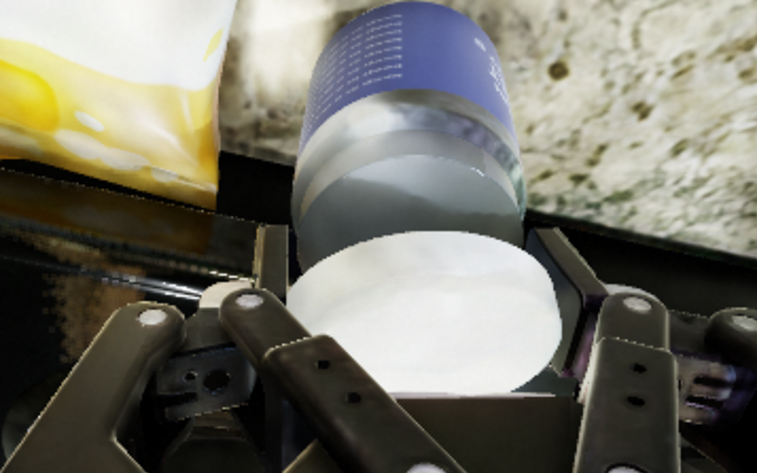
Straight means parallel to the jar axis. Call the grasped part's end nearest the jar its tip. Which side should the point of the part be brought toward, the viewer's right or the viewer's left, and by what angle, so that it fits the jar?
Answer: The viewer's right, 4°
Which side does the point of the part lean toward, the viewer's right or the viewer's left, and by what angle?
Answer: The viewer's left, 4°
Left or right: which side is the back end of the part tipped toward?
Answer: Right
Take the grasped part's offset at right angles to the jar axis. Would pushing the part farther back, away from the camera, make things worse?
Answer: Yes
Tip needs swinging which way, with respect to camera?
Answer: Away from the camera.
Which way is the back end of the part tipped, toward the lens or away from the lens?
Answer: Away from the lens
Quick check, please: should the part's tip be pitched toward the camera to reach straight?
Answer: No
